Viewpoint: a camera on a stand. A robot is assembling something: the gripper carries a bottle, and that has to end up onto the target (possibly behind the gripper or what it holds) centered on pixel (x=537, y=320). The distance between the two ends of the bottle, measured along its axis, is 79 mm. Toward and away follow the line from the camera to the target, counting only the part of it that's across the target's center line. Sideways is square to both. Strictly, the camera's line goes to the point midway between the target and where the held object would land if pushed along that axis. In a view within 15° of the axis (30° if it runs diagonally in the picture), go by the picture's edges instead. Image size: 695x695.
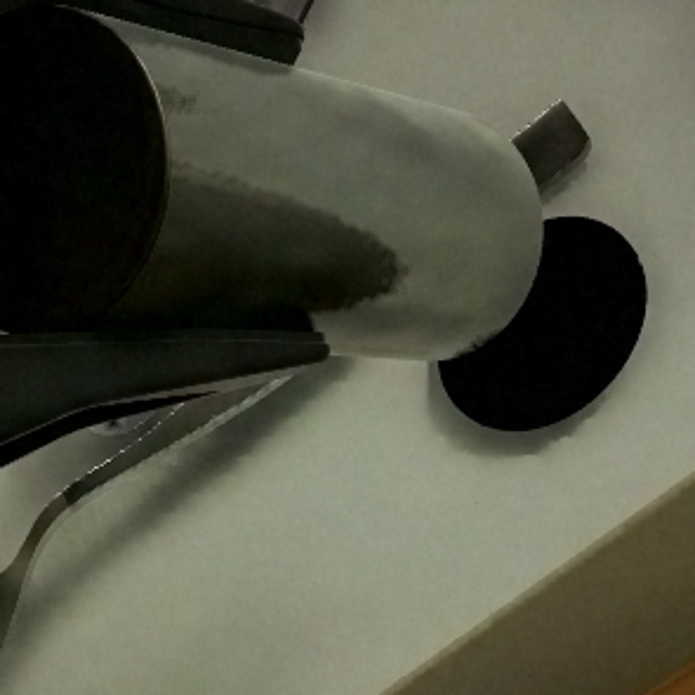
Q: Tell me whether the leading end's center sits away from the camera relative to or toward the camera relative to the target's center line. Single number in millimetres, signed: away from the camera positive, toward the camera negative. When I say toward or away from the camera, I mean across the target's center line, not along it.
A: -1.6

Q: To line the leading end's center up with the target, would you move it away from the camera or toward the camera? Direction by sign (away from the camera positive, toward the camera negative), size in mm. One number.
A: +1.6

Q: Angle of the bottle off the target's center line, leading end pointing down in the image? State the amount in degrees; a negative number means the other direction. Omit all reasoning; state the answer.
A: -16

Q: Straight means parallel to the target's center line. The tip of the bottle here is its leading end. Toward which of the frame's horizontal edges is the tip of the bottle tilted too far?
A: Toward the top edge

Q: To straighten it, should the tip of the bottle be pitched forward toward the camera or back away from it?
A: The tip should be pitched forward toward the camera.

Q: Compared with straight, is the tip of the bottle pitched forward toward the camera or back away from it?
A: The tip is pitched back away from the camera.

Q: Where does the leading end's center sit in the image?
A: (430, 235)

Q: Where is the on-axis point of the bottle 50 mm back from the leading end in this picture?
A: (204, 198)

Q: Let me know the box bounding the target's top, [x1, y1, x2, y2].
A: [436, 215, 643, 428]

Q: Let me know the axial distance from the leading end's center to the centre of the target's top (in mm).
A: 27.6 mm

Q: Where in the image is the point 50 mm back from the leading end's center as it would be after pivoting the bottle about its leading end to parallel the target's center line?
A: (190, 16)

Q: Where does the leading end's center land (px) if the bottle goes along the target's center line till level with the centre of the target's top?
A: (538, 333)
